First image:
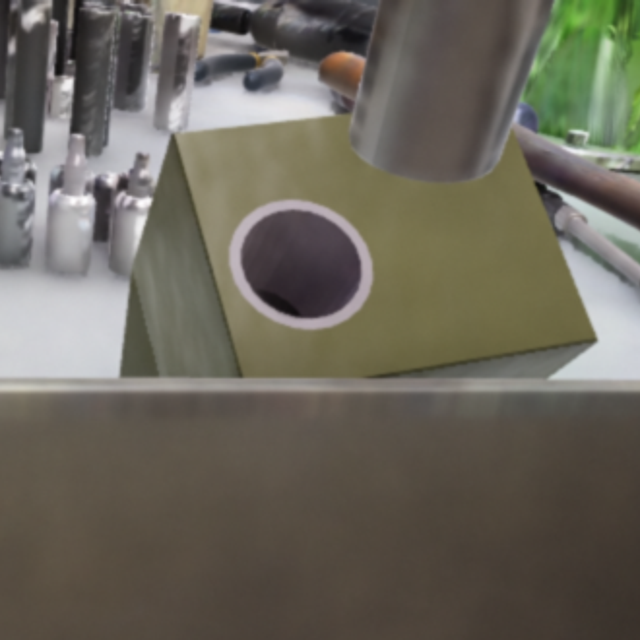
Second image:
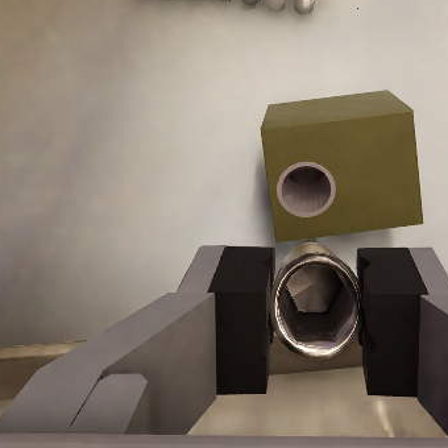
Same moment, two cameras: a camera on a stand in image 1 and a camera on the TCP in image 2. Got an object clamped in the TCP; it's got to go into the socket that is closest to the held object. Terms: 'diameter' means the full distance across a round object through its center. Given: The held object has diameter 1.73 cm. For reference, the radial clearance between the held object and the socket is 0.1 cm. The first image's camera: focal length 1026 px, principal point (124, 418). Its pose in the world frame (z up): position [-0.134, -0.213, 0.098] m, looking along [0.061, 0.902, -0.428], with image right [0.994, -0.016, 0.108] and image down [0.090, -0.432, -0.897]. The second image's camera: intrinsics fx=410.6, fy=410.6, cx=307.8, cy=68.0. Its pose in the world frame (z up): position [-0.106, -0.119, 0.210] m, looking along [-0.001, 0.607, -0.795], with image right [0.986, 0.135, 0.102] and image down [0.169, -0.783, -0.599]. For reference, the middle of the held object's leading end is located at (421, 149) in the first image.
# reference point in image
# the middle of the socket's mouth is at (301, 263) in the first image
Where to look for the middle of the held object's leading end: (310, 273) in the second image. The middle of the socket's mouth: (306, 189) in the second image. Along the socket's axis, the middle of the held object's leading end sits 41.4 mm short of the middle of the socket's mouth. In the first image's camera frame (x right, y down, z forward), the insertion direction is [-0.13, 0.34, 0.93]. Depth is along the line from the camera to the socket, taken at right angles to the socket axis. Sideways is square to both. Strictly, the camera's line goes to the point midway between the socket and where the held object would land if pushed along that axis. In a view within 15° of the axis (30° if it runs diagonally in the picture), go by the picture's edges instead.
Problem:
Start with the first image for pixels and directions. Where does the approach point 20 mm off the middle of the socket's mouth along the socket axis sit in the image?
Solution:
(344, 192)
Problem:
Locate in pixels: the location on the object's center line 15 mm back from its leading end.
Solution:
(458, 19)
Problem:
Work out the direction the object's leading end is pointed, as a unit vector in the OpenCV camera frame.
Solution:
[-0.07, 0.74, 0.67]
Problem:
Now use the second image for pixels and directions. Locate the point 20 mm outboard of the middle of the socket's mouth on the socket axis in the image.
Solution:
(307, 213)
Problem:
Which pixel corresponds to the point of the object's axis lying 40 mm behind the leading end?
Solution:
(314, 295)
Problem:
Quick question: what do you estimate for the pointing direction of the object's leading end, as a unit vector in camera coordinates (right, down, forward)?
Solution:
[-0.02, 0.36, 0.93]
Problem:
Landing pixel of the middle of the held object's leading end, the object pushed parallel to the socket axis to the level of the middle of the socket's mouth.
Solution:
(307, 208)
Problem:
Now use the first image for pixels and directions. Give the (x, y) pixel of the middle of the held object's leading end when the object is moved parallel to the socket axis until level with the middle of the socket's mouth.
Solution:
(312, 308)
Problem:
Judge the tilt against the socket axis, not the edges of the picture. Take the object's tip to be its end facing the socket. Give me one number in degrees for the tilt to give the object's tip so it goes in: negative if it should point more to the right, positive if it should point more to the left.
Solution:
+17°
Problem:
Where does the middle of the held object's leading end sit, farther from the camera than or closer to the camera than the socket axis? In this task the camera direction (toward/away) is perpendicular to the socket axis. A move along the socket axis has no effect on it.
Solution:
closer
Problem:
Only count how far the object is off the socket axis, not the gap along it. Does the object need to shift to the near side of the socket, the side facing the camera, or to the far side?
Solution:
far
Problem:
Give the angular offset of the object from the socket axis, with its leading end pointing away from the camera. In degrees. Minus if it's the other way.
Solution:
-22
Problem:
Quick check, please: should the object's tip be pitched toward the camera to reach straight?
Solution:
No
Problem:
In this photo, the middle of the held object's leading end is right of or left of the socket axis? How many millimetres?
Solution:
right, 5.2 mm
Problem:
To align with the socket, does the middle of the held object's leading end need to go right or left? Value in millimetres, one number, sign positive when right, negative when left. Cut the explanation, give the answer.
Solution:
-5.2
